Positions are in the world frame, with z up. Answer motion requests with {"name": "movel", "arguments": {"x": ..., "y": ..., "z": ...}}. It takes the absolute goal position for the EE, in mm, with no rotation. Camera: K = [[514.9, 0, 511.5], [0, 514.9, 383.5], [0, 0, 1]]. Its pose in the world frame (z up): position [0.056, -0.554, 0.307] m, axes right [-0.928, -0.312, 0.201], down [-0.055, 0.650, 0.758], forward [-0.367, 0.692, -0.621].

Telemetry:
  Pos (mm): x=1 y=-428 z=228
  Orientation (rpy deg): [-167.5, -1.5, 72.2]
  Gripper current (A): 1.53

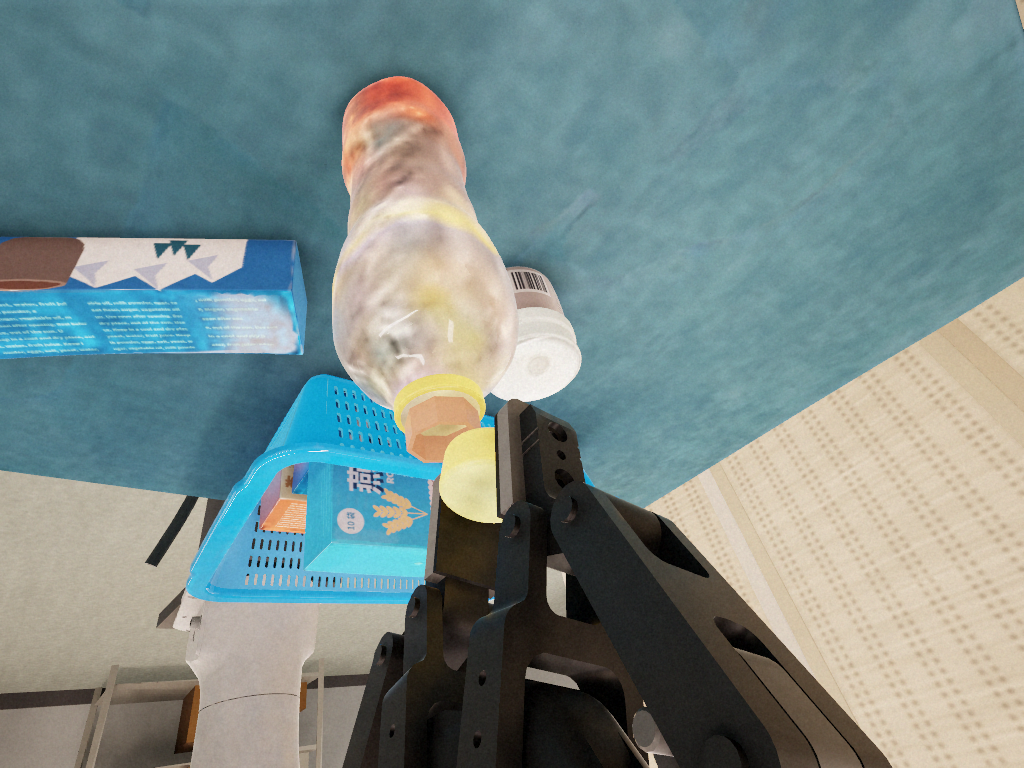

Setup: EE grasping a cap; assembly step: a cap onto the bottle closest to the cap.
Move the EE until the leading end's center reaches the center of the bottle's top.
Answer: {"name": "movel", "arguments": {"x": 14, "y": -423, "z": 219}}
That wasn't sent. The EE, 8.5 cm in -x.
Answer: {"name": "movel", "arguments": {"x": -84, "y": -428, "z": 228}}
